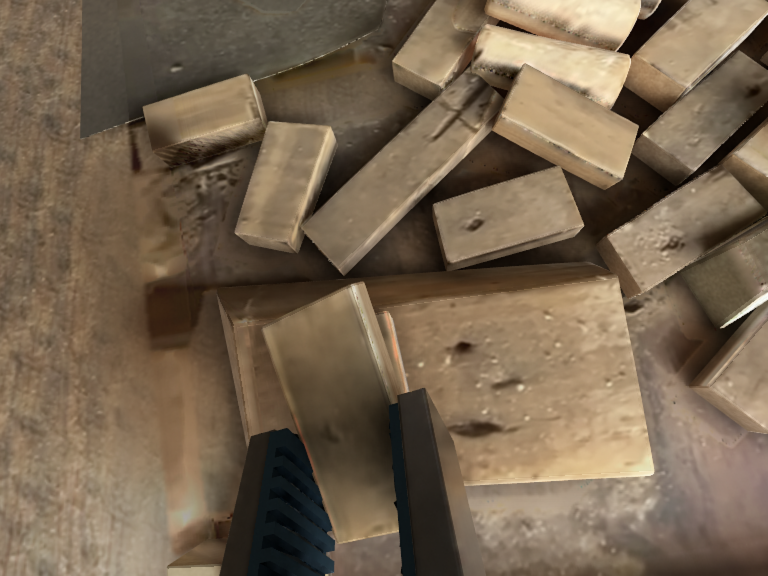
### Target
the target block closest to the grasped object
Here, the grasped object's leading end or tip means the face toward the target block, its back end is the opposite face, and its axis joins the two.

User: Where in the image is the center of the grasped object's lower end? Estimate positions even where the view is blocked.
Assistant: (356,399)
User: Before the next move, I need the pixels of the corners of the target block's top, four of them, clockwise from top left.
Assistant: (303,327), (388,307), (426,475), (331,495)
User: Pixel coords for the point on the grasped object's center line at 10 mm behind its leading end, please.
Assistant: (345,414)
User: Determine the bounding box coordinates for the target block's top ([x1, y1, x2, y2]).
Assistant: [303, 307, 426, 495]
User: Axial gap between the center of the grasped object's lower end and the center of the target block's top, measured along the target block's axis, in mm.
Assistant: Hard to tell when looking along the axis: probably 4 to 17 mm. A look from the side would settle it.
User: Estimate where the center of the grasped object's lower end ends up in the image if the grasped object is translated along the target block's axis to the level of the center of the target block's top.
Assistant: (363,398)
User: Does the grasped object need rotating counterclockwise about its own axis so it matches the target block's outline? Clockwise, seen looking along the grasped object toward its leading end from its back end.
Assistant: no
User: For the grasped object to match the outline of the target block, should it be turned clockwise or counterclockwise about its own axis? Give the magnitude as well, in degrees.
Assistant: clockwise, 4°
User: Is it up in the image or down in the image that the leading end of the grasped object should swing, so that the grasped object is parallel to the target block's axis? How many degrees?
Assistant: down, 18°
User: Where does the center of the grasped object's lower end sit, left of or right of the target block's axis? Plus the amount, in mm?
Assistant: right, 0.5 mm
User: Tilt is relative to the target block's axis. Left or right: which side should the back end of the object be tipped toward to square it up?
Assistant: Right
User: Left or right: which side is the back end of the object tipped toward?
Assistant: Left
